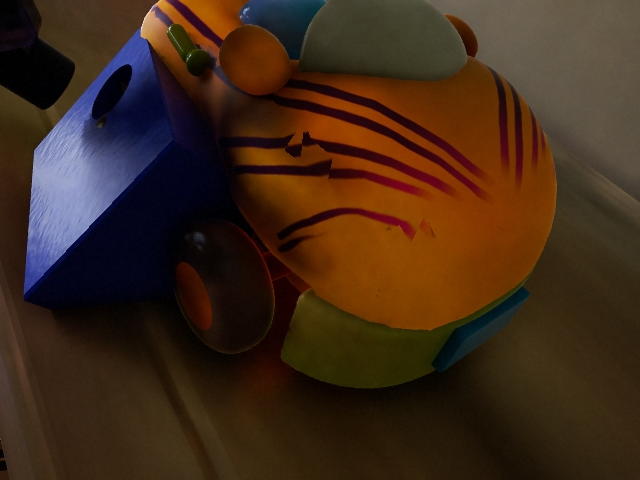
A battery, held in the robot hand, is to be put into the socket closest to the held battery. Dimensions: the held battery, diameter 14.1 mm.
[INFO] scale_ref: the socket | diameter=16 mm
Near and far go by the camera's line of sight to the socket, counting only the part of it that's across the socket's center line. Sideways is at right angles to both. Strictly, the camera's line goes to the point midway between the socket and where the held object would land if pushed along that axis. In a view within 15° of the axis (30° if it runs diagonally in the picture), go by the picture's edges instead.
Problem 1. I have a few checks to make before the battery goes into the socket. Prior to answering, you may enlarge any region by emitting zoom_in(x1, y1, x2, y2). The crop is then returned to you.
zoom_in(0, 0, 200, 200)
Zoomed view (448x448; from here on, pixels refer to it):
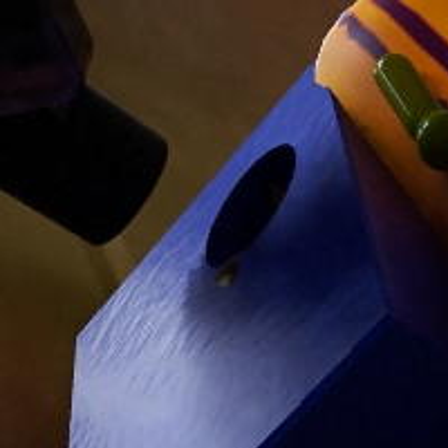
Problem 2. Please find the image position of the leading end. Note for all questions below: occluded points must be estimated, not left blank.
(131, 192)
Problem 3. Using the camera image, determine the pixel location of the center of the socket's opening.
(249, 205)
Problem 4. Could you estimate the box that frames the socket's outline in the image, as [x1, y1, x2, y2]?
[205, 144, 296, 267]
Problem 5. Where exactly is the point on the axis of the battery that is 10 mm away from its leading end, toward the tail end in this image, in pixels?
(39, 132)
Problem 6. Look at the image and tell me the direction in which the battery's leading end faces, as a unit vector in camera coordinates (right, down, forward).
[0.60, 0.41, 0.69]
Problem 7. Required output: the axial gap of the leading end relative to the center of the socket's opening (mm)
9 mm
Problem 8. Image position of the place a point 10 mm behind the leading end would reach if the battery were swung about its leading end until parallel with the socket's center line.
(39, 133)
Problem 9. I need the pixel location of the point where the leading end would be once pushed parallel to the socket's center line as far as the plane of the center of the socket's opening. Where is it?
(207, 241)
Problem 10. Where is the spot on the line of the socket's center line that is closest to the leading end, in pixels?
(174, 153)
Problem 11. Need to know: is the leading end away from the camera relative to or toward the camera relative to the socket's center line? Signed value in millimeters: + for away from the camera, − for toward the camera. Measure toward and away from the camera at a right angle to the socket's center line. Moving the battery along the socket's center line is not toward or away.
5
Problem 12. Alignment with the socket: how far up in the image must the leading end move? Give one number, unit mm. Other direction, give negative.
6
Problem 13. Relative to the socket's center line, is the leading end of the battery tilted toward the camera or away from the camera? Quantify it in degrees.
0°
